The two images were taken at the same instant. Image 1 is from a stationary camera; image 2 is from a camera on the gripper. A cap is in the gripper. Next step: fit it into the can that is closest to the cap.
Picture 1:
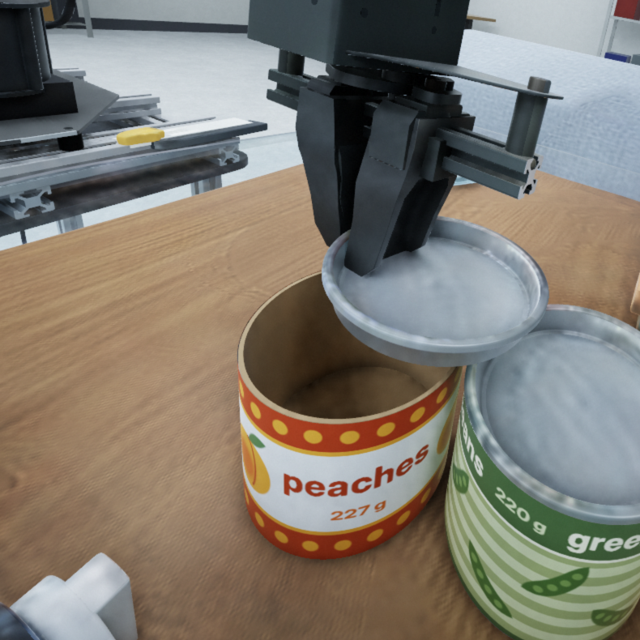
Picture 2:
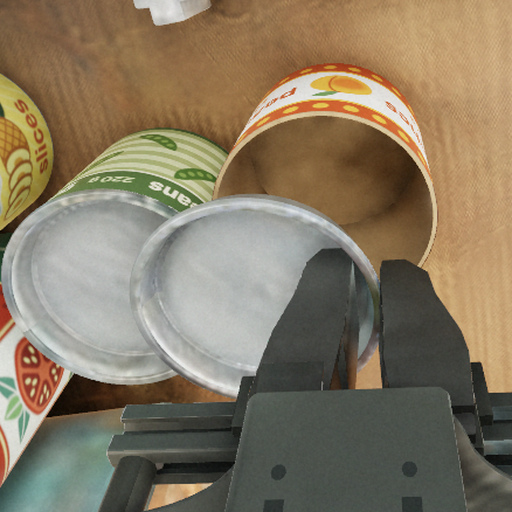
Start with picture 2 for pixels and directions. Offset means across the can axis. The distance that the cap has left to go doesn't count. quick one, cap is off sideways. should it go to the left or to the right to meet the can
to the right
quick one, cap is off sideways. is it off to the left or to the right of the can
to the left
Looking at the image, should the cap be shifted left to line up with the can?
No
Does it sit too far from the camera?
Yes.
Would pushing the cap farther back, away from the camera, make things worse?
Yes
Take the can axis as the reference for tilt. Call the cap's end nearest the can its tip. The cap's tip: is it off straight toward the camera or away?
Toward, by 5°.
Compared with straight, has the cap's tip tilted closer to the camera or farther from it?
Closer to the camera.
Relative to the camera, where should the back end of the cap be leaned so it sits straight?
Toward the camera
